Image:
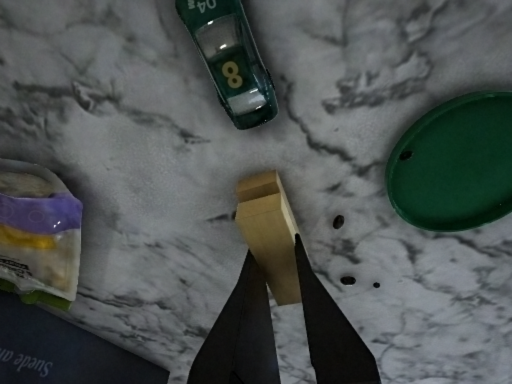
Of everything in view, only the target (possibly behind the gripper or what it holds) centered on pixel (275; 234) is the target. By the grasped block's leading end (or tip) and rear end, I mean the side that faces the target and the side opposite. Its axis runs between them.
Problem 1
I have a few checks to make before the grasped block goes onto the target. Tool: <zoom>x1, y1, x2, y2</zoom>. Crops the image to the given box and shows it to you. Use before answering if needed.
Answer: <zoom>190, 130, 380, 320</zoom>
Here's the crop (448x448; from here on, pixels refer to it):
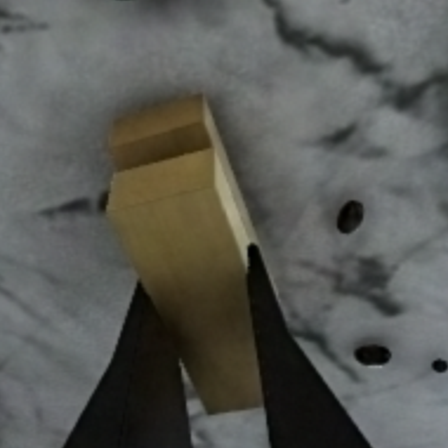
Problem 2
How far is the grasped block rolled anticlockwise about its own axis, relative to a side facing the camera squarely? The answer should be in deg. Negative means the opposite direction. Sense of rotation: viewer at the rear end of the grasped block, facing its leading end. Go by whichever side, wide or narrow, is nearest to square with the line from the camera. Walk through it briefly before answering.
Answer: Across its leading end, its midline runs from (165, 283) to (257, 263)
Square to the camera, that would run from (162, 272) to (259, 273)
So it's rolled about 17° anticlockwise
Answer: 17
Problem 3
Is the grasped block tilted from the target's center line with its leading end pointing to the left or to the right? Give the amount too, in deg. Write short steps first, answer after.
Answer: Leading end at (210, 273)
10 mm back along its center line: (210, 301)
If it were straight, that would be at (211, 301)
The difference has a component of 0.9 px to the left
At about 4.07 px/mm, that's 0.9 / 4.07 = 0.2 mm
Its rear end leans asin(0.2 / 10) = 1° that way, so its leading end points to the right
Answer: 1° right
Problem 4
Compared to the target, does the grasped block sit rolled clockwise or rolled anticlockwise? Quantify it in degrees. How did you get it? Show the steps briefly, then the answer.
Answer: Across its leading end, its midline runs from (165, 283) to (257, 263)
Matched to the target, that would run from (165, 283) to (257, 262)
So it's rolled about 1° clockwise
Answer: 1° clockwise
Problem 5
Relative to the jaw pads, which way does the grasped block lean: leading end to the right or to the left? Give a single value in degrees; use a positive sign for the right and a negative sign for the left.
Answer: 0
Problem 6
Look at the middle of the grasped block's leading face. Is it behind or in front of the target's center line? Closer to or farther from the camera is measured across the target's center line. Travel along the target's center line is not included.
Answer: behind
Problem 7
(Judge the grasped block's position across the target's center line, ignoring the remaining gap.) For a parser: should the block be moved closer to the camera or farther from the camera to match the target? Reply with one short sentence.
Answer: It should be moved closer to the camera.
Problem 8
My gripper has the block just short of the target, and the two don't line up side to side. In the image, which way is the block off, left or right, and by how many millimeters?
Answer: Right, 1.9 mm
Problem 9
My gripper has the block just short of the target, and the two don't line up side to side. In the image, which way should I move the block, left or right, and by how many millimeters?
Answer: Left, 1.9 mm
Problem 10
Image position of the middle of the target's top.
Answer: (202, 246)
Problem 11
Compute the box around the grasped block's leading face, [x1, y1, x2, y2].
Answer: [112, 146, 292, 372]
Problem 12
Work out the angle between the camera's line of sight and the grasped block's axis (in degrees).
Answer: 44
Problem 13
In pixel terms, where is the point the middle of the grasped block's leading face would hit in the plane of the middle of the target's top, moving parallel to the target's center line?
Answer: (210, 252)
